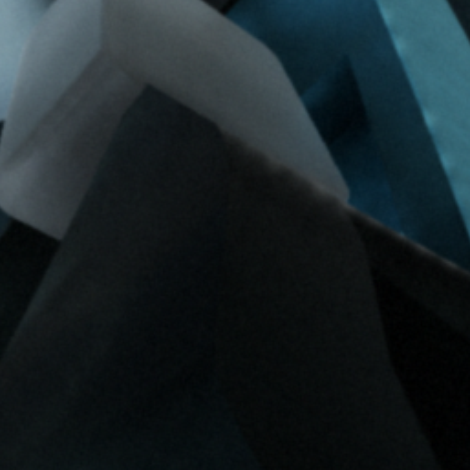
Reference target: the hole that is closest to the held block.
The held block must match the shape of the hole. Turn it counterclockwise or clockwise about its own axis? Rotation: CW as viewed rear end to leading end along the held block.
Clockwise

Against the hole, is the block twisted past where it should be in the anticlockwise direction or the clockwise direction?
anticlockwise

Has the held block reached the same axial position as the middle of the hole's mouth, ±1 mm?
No
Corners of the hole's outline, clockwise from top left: (250, 142), (346, 51), (408, 253), (273, 350)
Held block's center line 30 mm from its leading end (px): (87, 69)
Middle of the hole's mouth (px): (316, 189)
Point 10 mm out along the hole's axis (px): (266, 161)

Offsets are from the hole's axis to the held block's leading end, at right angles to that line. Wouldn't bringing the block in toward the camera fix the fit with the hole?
No

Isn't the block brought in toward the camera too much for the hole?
Yes
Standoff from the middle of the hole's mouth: 1.10 cm
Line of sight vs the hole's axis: 56°
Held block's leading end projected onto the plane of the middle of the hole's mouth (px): (316, 203)

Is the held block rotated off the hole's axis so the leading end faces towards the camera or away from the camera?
Away

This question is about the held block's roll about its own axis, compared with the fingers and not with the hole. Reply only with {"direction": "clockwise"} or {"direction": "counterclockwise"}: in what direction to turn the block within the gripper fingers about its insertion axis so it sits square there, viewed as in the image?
{"direction": "clockwise"}

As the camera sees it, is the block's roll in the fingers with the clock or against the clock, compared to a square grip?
against the clock
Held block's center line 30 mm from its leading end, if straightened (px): (85, 68)

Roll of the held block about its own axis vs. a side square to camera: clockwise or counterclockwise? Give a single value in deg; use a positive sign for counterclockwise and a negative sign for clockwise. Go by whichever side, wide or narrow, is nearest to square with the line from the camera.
-23
